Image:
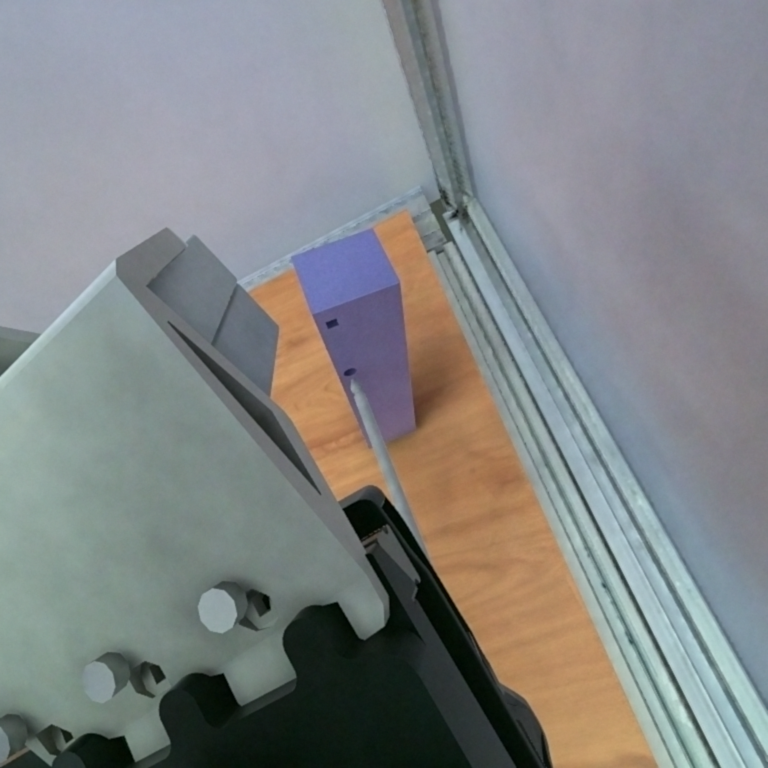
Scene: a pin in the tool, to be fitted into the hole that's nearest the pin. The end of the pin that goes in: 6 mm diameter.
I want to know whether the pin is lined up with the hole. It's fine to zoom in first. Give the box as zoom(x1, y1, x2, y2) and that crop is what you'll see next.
zoom(300, 330, 400, 430)
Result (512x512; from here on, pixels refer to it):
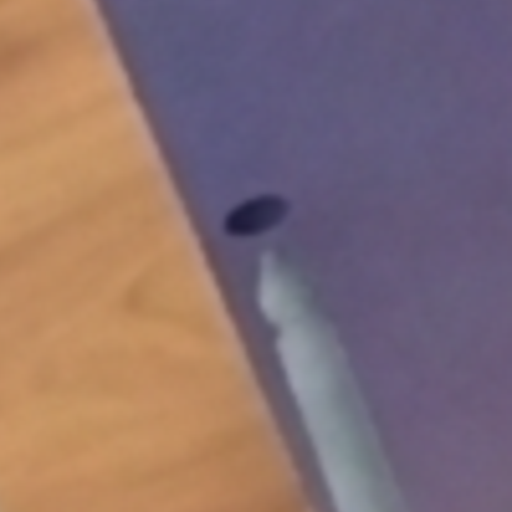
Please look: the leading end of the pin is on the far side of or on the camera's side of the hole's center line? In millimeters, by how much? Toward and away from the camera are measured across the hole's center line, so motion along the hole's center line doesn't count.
0.1 mm to the far side
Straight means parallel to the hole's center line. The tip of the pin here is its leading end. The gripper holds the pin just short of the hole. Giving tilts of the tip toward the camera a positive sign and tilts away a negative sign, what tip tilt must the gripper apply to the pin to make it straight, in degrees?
+9°
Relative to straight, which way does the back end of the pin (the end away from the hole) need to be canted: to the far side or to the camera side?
Far side
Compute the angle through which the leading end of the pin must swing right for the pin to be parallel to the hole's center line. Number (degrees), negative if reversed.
0
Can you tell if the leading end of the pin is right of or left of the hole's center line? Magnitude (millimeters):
0.2 mm right
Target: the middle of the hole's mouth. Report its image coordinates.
(256, 216)
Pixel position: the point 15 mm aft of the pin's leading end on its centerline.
(315, 362)
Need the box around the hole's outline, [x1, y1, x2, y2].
[222, 195, 290, 237]
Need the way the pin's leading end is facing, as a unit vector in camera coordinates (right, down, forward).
[-0.32, -0.74, 0.59]
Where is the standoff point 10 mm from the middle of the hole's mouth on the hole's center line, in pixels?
(286, 293)
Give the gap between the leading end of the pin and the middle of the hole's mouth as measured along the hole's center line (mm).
4.9
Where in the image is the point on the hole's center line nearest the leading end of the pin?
(271, 254)
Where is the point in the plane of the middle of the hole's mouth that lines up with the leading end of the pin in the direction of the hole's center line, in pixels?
(258, 216)
